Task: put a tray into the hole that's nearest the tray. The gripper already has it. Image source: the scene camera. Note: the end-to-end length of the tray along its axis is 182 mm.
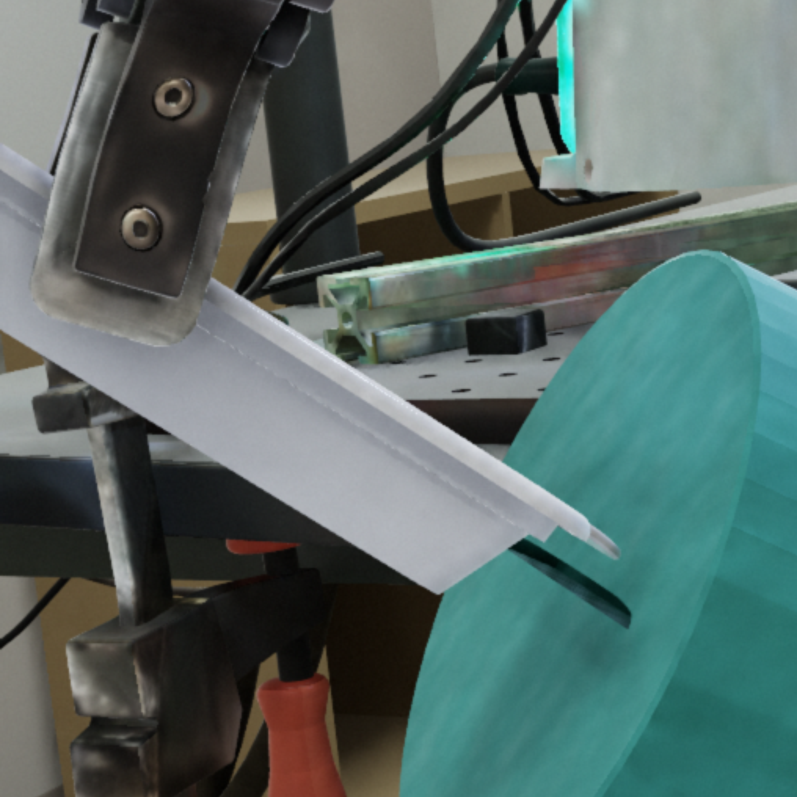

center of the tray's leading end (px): [581, 533]
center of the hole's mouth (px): [562, 573]
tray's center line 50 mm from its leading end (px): [325, 371]
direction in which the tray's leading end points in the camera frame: [0.79, 0.52, 0.32]
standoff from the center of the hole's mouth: 6.0 mm
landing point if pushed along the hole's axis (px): [612, 547]
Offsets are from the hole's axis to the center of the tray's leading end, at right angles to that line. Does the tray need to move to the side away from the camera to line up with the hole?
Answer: Yes
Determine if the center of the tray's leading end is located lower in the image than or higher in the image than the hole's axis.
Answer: higher
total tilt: 8.1°
